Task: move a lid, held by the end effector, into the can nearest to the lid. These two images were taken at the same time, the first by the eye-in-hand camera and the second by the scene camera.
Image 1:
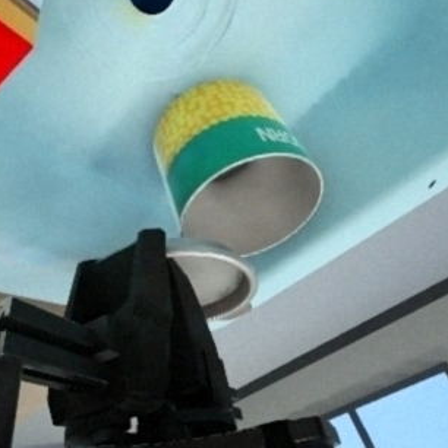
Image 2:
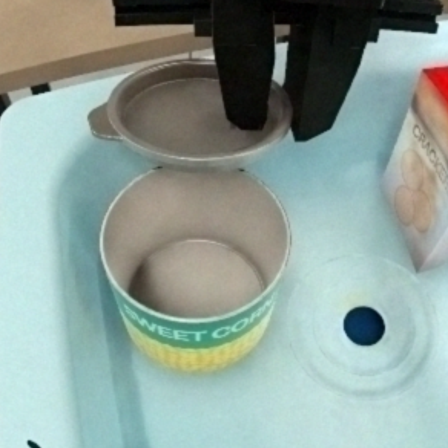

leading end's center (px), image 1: (176, 276)
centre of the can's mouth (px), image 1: (252, 214)
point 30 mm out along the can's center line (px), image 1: (284, 276)
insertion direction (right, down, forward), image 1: [-0.24, -0.72, 0.65]
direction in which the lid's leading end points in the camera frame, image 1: [-0.07, -0.77, 0.63]
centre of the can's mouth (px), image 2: (194, 232)
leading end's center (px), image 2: (199, 122)
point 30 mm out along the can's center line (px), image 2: (192, 170)
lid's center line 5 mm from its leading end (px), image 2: (199, 110)
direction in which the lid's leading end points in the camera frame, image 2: [0.09, 0.75, 0.65]
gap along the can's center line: 10.2 mm
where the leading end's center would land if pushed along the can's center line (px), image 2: (200, 142)
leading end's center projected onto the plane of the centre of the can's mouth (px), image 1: (171, 256)

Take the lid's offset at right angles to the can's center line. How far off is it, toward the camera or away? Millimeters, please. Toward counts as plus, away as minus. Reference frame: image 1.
-7.5 mm
